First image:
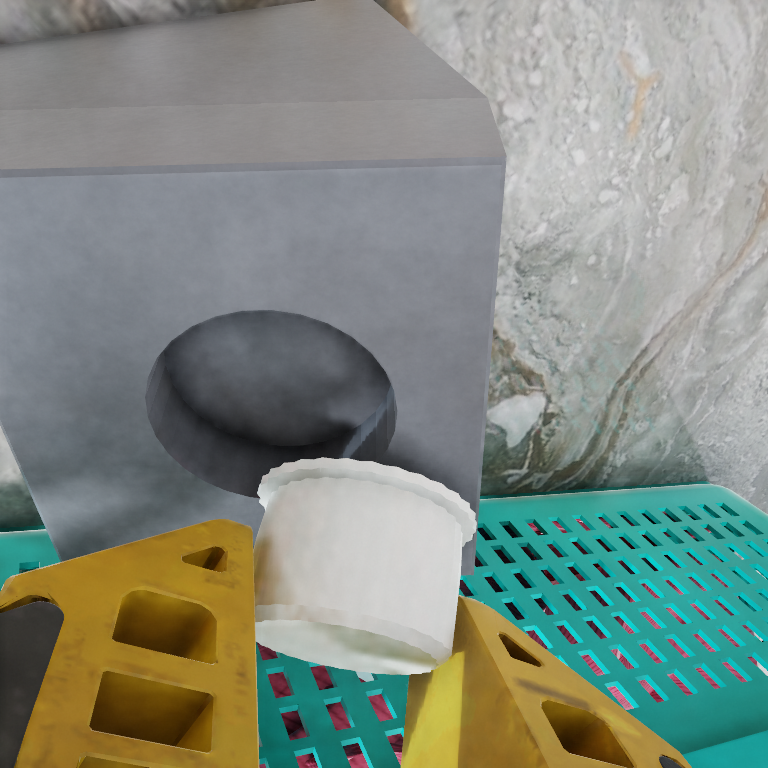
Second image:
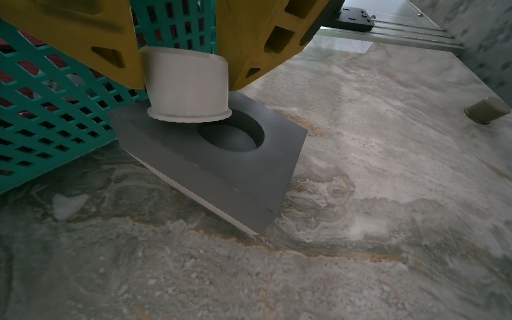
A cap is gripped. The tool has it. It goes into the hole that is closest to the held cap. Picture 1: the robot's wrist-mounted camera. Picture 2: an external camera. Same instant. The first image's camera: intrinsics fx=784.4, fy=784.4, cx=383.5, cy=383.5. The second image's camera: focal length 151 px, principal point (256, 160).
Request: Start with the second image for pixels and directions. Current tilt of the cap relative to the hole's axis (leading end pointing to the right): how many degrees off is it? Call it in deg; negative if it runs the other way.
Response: 11

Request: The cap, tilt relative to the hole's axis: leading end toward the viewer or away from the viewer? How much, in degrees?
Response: toward, 19°

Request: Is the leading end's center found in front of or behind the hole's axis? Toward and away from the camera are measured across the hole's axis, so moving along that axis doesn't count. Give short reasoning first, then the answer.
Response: The second image: leading end at (193, 112), hole at (232, 126)
The first image: leading end at (367, 507), hole at (272, 414)
Let g be the gap along the axis, d the offset away from the second image's camera, and s the offset to the right in the second image
s ≈ -18.3 mm
In the second image it looks 1.2 mm out along the axis: 0.82 g + 0.57 d + 0.08 s = 1.2
In the first image it looks 16.1 mm across the axis (right is positive): -0.73 d - 0.69 s = 16.1
Solving: g = 6.6 mm, d = -4.8 mm
Answer: in front

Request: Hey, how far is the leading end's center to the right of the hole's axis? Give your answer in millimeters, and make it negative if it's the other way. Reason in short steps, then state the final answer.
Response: Leading end at (193, 112), hole at (232, 126)
Gap along the axis ≈ 6.5 mm
Pushed straight in, it lands at (192, 124)
Its miss has a component of 39.0 px to the left
Scale that way ≈ 2.13 px/mm
Offset = 39.0 / 2.13 = 18.3 mm
Answer: -18.3

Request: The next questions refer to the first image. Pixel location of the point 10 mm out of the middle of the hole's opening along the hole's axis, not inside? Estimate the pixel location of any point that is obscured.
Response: (265, 462)

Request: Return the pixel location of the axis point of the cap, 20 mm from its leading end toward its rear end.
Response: (342, 642)

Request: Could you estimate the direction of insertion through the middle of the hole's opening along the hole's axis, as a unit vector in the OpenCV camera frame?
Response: [-0.01, -0.63, 0.78]

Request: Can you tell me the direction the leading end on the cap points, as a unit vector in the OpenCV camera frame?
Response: [0.16, -0.85, 0.51]

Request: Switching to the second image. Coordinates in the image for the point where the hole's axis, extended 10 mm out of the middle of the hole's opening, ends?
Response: (236, 109)

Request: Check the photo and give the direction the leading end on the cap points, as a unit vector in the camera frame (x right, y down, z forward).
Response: [-0.08, 0.87, 0.48]

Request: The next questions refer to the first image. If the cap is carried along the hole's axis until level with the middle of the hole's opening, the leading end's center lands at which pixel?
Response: (367, 476)

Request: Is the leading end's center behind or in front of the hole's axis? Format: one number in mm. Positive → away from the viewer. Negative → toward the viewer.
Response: 11.6

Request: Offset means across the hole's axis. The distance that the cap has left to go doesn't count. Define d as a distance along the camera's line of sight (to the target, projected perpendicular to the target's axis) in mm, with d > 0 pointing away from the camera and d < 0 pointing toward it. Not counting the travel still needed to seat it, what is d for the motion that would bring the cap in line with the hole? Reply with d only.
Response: -11.6
